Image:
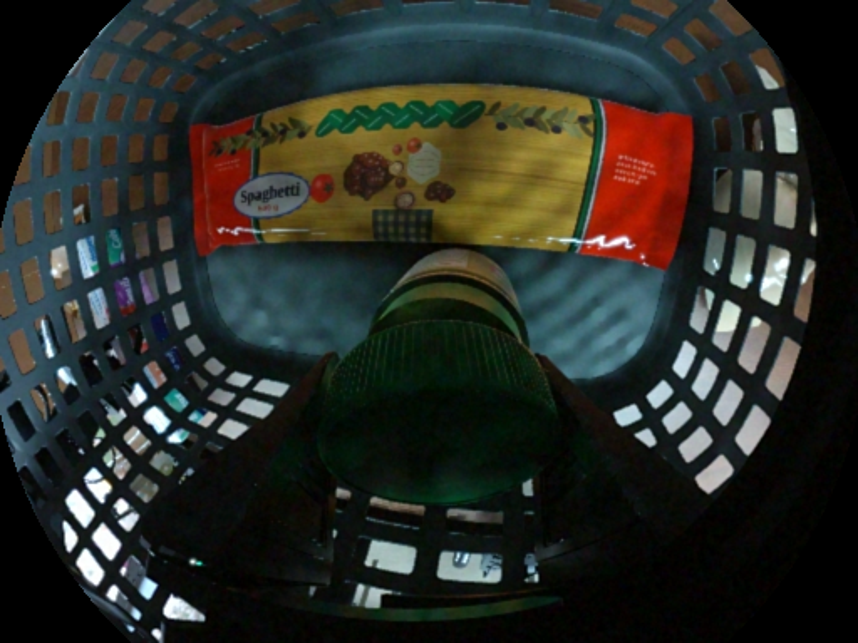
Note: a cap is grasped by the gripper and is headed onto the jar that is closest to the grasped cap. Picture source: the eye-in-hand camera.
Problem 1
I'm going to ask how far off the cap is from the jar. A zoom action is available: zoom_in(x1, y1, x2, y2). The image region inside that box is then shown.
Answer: zoom_in(280, 210, 610, 540)
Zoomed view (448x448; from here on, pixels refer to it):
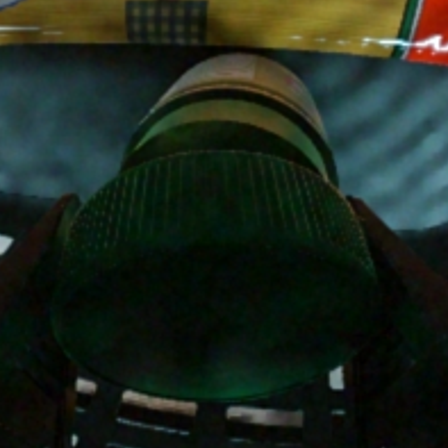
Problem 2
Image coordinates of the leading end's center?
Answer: (214, 271)
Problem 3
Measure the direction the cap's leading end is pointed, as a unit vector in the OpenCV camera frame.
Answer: [-0.02, -0.57, 0.82]
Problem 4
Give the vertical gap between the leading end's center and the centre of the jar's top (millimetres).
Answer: 15.2
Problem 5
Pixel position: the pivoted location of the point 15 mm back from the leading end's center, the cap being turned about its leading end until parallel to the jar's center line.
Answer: (204, 317)
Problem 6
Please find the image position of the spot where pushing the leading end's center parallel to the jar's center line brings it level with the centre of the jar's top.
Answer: (221, 233)
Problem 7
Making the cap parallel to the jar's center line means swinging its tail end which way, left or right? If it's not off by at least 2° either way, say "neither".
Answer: Left
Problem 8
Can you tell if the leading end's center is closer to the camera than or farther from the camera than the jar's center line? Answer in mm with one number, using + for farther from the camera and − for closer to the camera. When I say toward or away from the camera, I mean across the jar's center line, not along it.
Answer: 0.7
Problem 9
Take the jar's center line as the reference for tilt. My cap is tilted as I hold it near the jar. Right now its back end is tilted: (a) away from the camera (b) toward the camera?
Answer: a
